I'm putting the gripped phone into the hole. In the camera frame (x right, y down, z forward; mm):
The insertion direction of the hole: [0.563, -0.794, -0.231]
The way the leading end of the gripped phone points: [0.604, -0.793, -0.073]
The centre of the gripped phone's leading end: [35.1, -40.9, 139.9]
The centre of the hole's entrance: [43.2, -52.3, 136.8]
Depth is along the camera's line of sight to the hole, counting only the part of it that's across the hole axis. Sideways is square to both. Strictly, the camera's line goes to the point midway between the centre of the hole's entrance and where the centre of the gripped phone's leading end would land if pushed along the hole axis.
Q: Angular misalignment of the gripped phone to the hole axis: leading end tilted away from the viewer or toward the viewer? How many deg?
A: Away, 9°
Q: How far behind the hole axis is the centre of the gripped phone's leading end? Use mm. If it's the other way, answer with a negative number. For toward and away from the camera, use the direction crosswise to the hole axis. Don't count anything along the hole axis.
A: 0
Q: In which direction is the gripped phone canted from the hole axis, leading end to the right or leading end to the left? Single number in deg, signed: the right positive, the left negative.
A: 2
